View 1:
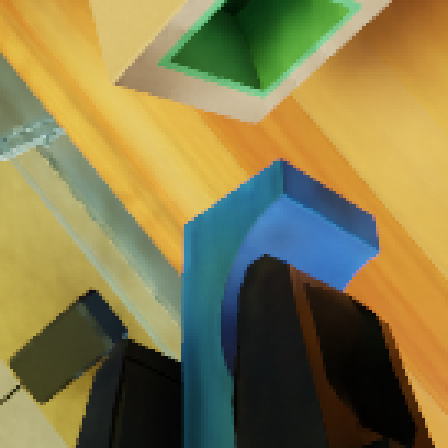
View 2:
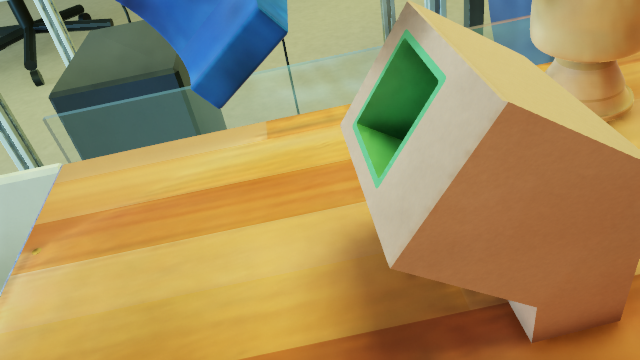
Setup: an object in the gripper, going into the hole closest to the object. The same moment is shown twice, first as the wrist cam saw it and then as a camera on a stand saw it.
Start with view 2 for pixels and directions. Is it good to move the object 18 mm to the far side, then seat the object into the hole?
No. That move goes the wrong way. Swing the object's back end 16° toward the bottom of the picture and 4° to the far side, pivoting on its leading end. Twist it 4° counterclockwise, as seen from its back end. Shift the object 18 mm to the near side. Then guide it straight in.
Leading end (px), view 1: (278, 219)
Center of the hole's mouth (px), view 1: (260, 35)
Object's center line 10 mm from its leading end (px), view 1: (281, 258)
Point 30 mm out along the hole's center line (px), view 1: (303, 142)
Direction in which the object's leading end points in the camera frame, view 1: [-0.01, -0.71, 0.70]
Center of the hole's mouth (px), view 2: (392, 105)
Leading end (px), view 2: (255, 51)
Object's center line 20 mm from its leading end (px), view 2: (195, 3)
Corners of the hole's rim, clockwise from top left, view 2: (404, 37), (439, 81), (378, 179), (356, 123)
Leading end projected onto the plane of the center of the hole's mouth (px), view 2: (369, 95)
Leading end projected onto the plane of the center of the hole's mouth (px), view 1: (231, 87)
